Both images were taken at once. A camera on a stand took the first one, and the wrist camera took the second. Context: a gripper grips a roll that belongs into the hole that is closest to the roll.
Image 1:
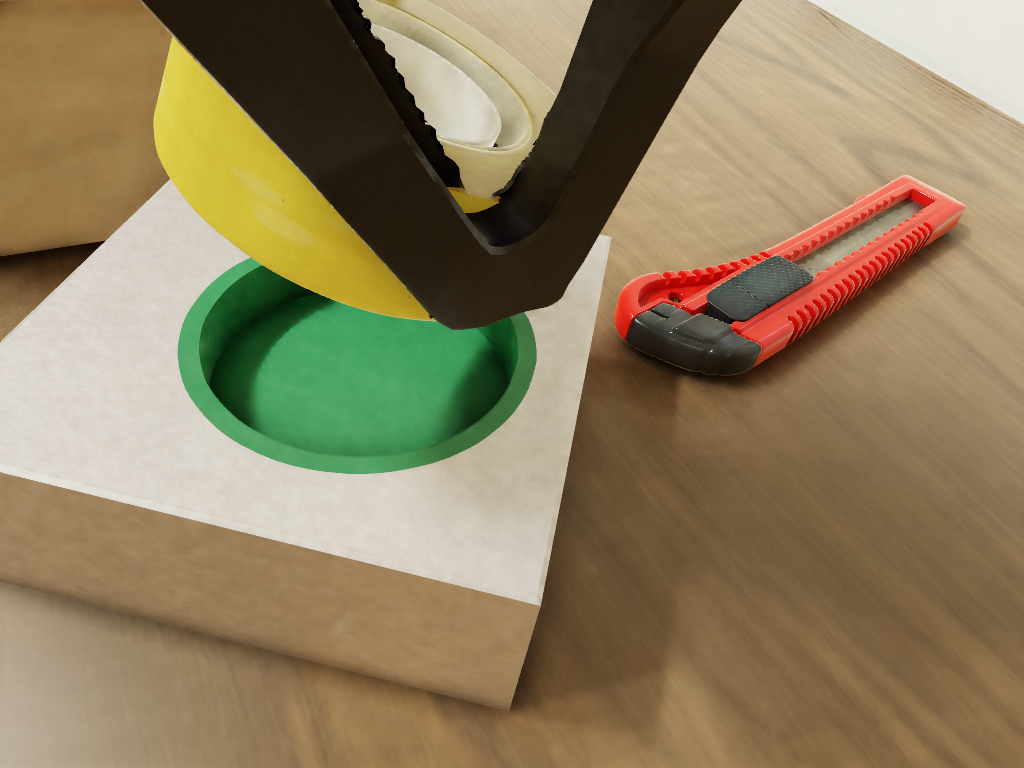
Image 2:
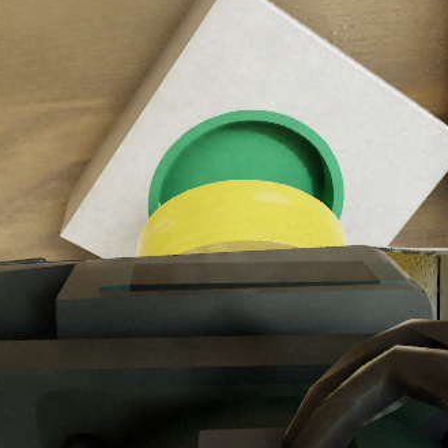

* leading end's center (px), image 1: (359, 186)
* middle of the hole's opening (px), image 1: (363, 335)
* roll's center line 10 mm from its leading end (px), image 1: (386, 126)
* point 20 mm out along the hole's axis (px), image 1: (363, 242)
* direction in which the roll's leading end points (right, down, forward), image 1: [-0.47, 0.66, 0.58]
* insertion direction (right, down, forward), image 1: [-0.13, 0.71, 0.70]
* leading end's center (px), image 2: (242, 253)
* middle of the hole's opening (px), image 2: (247, 202)
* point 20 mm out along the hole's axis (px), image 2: (258, 233)
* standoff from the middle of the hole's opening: 34.5 mm
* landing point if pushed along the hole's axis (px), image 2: (226, 197)
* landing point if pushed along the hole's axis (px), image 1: (360, 363)

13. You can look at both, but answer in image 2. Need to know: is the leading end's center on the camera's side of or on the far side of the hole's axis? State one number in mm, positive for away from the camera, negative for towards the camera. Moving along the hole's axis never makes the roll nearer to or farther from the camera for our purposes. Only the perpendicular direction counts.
-4.1

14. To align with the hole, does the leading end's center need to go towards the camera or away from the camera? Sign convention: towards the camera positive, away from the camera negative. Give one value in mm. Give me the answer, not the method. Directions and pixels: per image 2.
-4.1

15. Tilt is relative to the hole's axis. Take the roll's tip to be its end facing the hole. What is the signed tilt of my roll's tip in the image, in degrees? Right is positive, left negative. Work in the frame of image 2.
11°

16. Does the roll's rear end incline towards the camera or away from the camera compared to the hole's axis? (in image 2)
away

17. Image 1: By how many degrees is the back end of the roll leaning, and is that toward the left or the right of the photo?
21°, toward the right.

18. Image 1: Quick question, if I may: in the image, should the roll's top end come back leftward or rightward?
It should come back 21° leftward.
